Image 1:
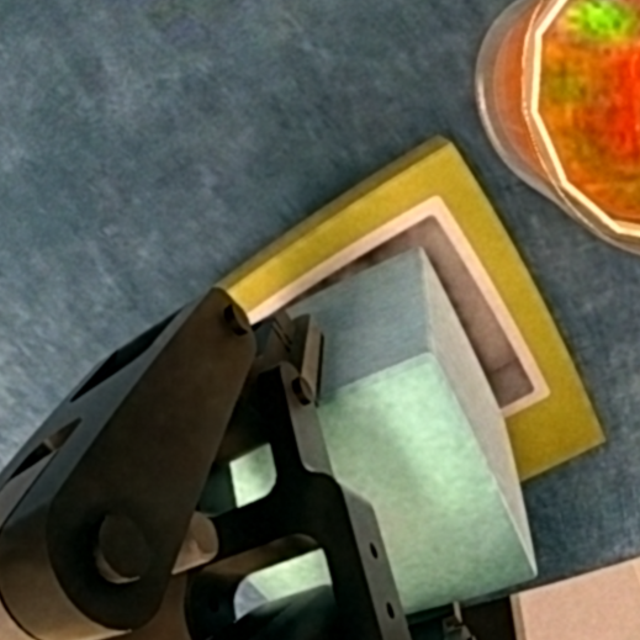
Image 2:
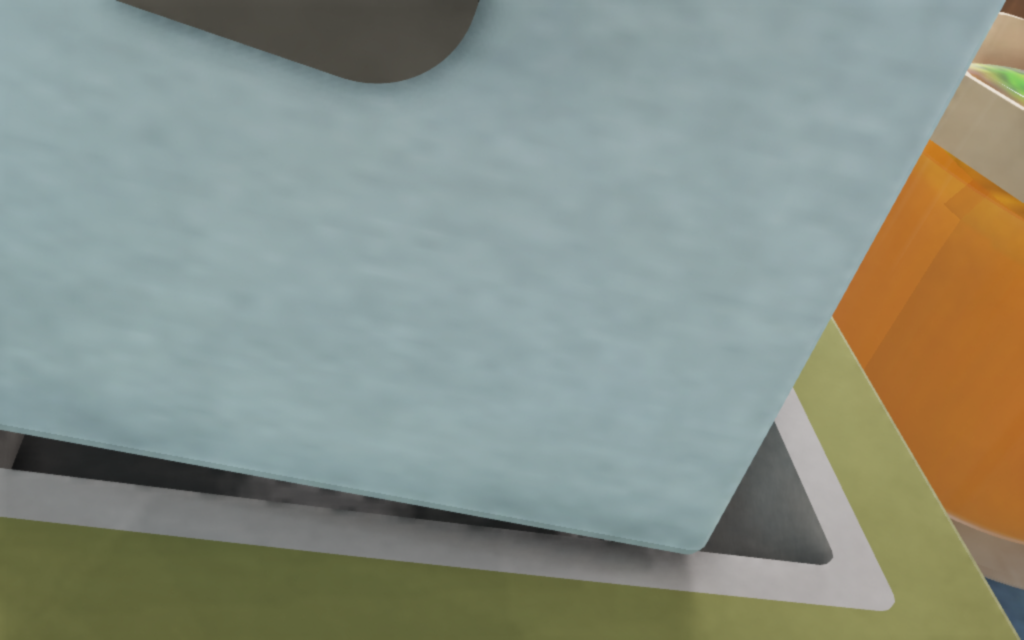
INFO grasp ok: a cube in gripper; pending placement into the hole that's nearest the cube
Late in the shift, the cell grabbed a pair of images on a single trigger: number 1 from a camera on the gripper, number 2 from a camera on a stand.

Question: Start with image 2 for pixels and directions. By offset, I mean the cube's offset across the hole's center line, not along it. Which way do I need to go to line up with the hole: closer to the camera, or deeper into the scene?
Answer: Deeper into the scene.
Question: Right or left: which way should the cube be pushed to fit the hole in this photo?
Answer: It should be pushed to the right.
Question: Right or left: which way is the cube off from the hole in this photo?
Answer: It's off to the left.
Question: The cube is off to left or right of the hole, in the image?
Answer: Left
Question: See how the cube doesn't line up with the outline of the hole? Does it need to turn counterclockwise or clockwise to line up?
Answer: counterclockwise
